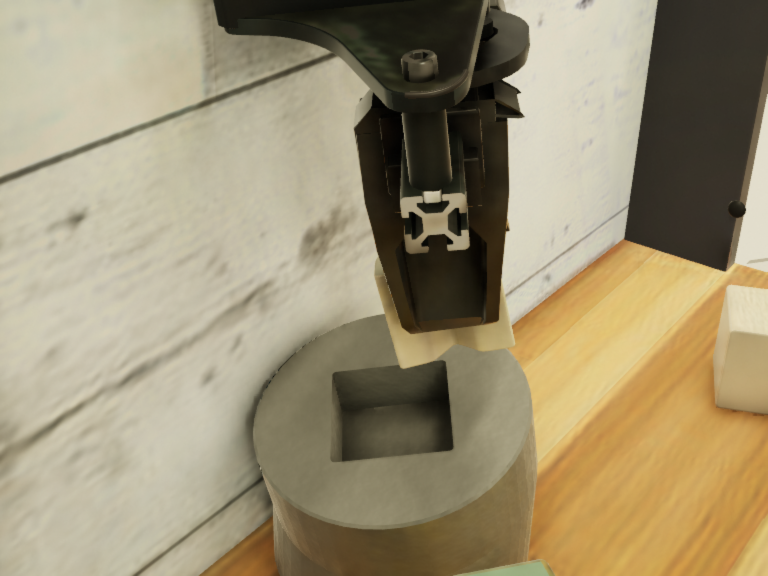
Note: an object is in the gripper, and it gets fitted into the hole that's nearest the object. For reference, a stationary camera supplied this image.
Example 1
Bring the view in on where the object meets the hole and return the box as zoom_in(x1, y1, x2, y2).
zoom_in(260, 166, 670, 576)
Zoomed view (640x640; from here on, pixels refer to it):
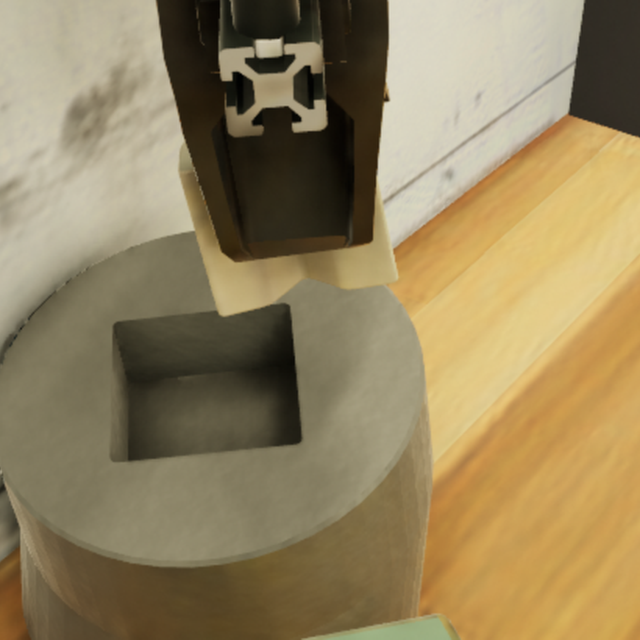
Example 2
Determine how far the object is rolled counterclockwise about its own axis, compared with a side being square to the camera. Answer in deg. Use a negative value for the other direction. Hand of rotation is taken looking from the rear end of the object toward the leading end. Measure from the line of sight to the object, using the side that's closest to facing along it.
-3.8
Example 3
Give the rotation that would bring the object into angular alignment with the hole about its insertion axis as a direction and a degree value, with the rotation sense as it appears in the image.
clockwise 2.6 deg
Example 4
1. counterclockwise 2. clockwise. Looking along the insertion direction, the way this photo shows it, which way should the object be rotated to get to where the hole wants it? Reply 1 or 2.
2
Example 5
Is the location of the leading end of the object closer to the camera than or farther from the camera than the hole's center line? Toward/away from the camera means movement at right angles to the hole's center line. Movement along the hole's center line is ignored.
Closer
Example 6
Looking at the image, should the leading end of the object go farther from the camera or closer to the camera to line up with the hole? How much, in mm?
Farther, 3 mm
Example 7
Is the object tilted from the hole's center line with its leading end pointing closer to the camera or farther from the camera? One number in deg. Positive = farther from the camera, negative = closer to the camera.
-8.8
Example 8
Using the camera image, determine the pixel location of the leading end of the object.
(301, 247)
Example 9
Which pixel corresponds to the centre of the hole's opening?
(203, 380)
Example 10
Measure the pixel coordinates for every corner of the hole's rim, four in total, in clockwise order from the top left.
(113, 321), (292, 302), (302, 443), (108, 463)
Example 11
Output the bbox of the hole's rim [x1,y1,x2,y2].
[108, 302, 302, 463]
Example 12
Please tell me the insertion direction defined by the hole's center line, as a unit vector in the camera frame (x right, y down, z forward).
[0.15, 0.72, 0.67]
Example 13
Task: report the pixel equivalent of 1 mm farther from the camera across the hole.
5.0
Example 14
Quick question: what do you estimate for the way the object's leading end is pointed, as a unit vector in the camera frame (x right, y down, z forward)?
[0.23, 0.80, 0.55]
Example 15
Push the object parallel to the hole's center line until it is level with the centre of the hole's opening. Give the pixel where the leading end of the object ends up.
(320, 372)
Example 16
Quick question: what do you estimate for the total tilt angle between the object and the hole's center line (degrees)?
9.5 degrees
